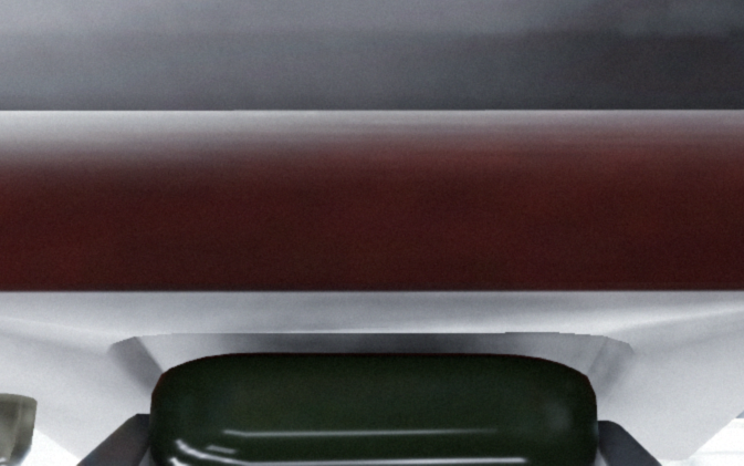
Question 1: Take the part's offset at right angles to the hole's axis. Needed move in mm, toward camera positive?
-6.2 mm
